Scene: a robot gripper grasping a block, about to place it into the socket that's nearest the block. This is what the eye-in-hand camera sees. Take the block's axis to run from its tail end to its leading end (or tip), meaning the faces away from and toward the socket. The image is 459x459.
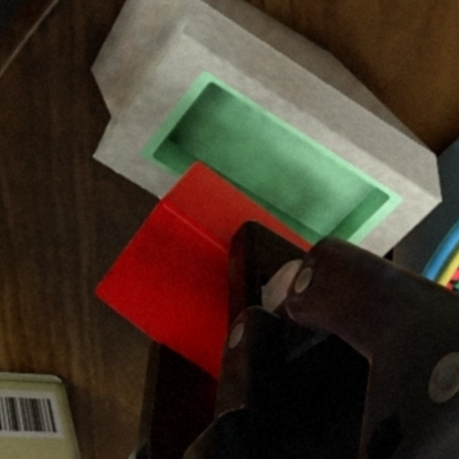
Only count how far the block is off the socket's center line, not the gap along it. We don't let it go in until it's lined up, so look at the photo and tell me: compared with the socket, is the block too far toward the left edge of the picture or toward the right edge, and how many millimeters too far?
Toward the right edge, 1.9 mm
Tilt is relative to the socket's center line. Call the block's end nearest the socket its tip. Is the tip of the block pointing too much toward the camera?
No
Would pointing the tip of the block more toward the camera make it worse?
No
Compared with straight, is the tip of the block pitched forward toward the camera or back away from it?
The tip is pitched back away from the camera.
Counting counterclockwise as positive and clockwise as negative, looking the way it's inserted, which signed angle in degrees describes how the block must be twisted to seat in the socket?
-2°
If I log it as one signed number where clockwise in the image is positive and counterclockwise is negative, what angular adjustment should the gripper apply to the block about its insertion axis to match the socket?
2°
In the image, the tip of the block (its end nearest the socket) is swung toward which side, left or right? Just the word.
right
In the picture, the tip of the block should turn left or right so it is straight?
left
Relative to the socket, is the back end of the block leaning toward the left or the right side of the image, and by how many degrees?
Toward the left side, 8 degrees
